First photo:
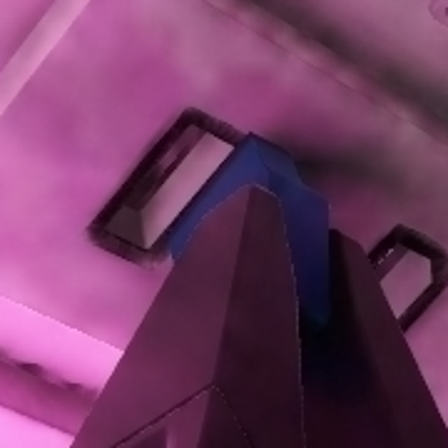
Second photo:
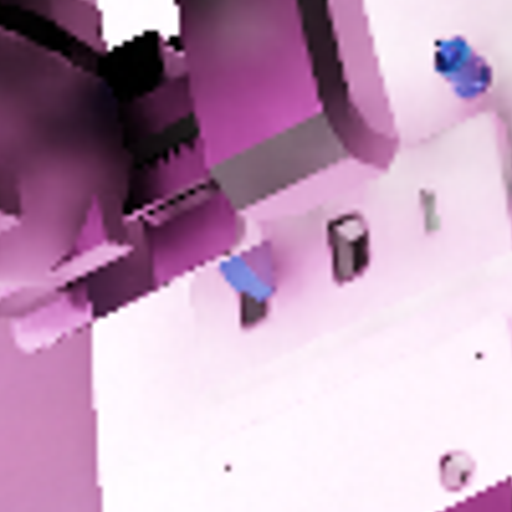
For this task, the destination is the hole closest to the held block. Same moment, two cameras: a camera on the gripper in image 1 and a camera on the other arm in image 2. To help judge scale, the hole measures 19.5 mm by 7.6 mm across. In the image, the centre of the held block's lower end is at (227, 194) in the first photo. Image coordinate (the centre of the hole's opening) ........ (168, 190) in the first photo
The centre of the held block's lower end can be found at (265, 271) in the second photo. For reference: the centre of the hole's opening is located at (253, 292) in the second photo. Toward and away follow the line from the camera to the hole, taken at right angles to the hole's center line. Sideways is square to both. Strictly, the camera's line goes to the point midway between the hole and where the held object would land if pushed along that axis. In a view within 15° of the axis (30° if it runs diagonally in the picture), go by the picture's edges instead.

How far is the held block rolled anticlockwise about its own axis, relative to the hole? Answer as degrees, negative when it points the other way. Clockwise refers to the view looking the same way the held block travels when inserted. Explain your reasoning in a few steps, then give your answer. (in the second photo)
Across its leading end, its midline runs from (257, 276) to (273, 267)
Matched to the hole, that would run from (257, 275) to (273, 267)
So it's rolled about 1° anticlockwise
=> 1

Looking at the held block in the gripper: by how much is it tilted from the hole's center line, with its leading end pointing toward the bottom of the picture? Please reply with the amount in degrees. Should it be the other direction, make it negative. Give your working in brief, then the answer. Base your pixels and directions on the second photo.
Leading end at (265, 271)
10 mm back along its center line: (246, 256)
If it were straight, that would be at (246, 257)
The difference has a component of 0.4 px toward the top of the picture
At about 3.36 px/mm, that's 0.4 / 3.36 = 0.1 mm
Its rear end leans asin(0.1 / 10) = 1° that way, so its leading end points toward the bottom of the picture
=> 1

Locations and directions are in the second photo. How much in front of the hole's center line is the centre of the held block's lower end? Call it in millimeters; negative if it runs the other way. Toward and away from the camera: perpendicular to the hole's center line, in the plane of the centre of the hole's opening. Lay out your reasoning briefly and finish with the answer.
The second photo: leading end at (265, 271), hole at (253, 292)
The first photo: leading end at (227, 194), hole at (168, 190)
Let g be the gap along the axis, d the offset away from the second photo's camera, and s the offset downward in the second photo
s ≈ -7.4 mm
In the second photo it looks 0.0 mm out along the axis: 0.72 g + 0.7 d + 0.01 s = 0.0
In the first photo it looks 2.3 mm out along the axis: 0.61 g - 0.79 d - 0.09 s = 2.3
Solving: g = 1.2 mm, d = -1.1 mm
=> 1.1

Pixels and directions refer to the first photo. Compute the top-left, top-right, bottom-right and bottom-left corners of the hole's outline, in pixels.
(190, 122), (238, 148), (148, 254), (100, 231)

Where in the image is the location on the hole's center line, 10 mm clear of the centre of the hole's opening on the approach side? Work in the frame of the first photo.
(180, 240)

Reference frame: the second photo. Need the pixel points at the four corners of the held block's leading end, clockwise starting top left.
(255, 250), (271, 241), (276, 293), (260, 302)

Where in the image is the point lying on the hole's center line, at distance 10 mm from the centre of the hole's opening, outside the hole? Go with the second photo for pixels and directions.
(233, 278)

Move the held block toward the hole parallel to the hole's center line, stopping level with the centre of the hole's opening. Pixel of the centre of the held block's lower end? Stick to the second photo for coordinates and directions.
(268, 273)

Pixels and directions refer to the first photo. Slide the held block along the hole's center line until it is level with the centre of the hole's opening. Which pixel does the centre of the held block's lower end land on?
(225, 188)
